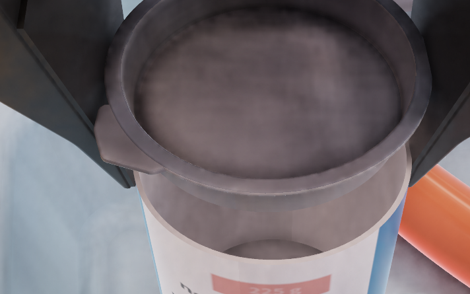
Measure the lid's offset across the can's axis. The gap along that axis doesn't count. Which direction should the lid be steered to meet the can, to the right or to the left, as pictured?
It should be steered to the right.

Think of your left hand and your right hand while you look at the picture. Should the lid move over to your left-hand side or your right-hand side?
It should move over to the right-hand side.

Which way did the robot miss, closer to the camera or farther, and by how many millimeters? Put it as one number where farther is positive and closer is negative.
+5 mm

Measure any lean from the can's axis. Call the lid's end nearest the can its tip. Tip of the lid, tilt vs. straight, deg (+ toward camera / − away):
-5°

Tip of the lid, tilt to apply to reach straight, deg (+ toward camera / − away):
5°

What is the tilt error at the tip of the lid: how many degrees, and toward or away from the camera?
5° away from the camera
